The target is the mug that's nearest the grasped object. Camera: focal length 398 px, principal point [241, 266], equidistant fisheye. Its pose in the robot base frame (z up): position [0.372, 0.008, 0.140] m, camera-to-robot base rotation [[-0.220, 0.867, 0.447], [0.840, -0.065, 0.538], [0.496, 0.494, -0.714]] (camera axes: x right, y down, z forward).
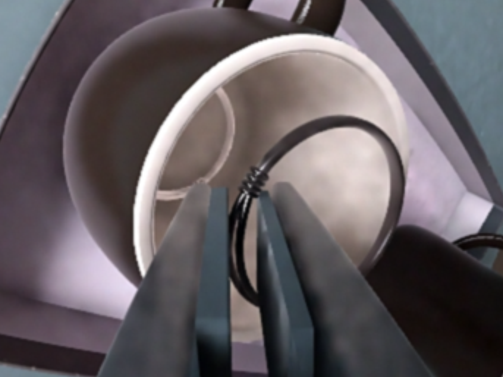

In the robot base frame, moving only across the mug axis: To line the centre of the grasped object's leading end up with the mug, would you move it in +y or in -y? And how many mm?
2.8 mm -y
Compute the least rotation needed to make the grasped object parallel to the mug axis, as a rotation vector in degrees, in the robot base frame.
[-1, 0, 0]
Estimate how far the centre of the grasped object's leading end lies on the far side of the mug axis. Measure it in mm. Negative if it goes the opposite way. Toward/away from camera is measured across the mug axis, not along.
3.2
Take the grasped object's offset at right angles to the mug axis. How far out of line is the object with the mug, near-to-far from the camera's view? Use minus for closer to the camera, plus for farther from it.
+3.2 mm
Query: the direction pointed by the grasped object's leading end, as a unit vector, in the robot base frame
[0.00, 0.02, -1.00]
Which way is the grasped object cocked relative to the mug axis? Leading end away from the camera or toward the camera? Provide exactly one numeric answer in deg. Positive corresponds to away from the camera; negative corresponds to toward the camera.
1
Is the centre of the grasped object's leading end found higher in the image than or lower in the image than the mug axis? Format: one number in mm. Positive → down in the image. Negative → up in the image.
0.4
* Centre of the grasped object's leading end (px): [318, 221]
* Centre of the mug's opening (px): [302, 208]
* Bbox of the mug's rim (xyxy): [151, 52, 402, 333]
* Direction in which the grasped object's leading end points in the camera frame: [-0.48, -0.49, 0.72]
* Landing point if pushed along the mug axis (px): [309, 215]
